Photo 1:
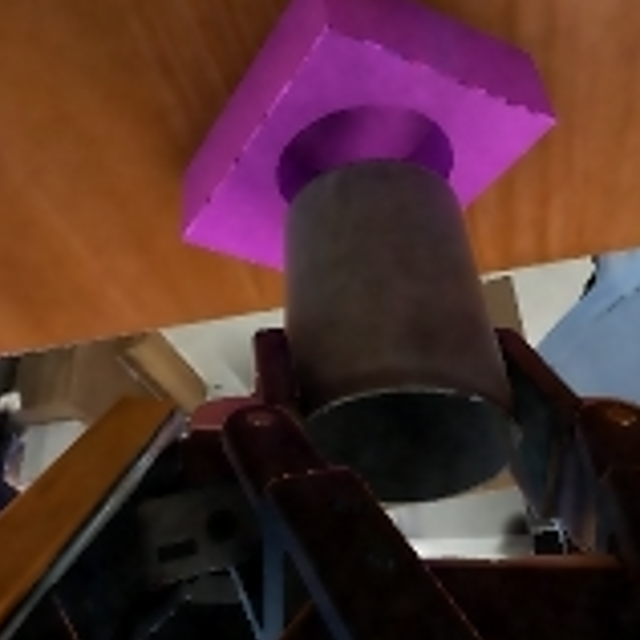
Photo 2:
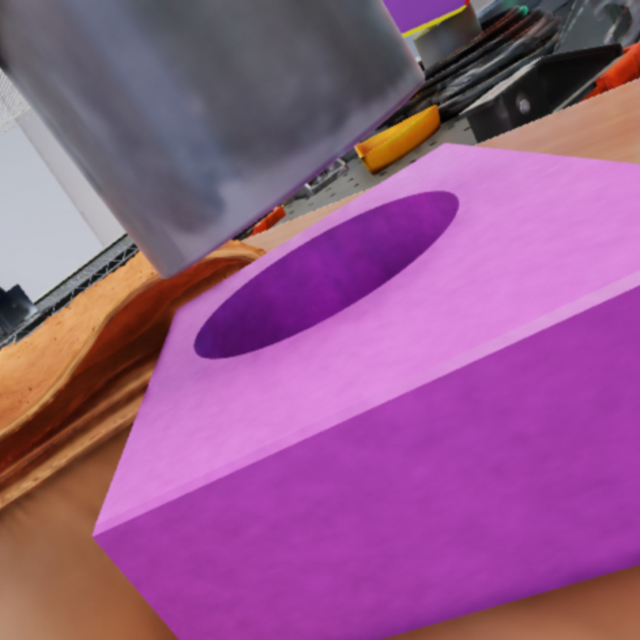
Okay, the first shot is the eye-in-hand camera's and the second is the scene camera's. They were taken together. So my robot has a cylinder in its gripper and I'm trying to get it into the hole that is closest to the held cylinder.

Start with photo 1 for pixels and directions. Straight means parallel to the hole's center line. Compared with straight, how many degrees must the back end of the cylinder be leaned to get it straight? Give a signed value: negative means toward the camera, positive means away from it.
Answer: +5°
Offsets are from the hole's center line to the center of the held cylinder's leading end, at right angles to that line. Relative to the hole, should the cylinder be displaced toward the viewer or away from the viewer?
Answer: Toward the viewer
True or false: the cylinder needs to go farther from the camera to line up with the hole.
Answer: False
